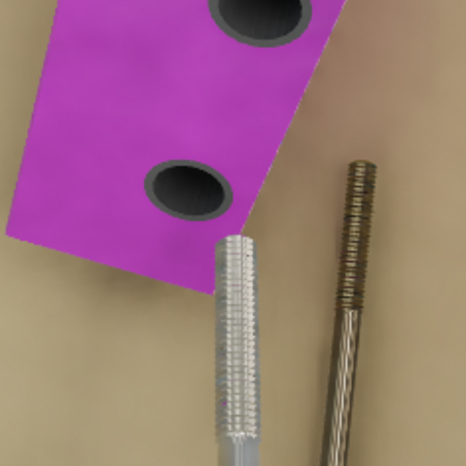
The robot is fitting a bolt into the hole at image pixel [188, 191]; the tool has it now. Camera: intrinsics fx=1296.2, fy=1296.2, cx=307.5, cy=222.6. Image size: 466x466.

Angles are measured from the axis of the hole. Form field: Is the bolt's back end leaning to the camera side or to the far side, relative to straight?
The back end leans 6° to the far side.

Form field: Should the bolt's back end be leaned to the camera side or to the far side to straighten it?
The back end should be leaned 6° to the camera side.

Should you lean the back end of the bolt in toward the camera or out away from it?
toward

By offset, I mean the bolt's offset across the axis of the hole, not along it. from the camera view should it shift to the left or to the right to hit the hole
to the left

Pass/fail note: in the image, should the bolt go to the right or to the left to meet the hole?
To the left

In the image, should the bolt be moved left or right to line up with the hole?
Left

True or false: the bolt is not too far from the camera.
True

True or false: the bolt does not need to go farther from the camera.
False

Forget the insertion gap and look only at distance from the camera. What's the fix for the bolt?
Move it away from the camera.

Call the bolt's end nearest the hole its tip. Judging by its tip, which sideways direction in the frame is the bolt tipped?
Left
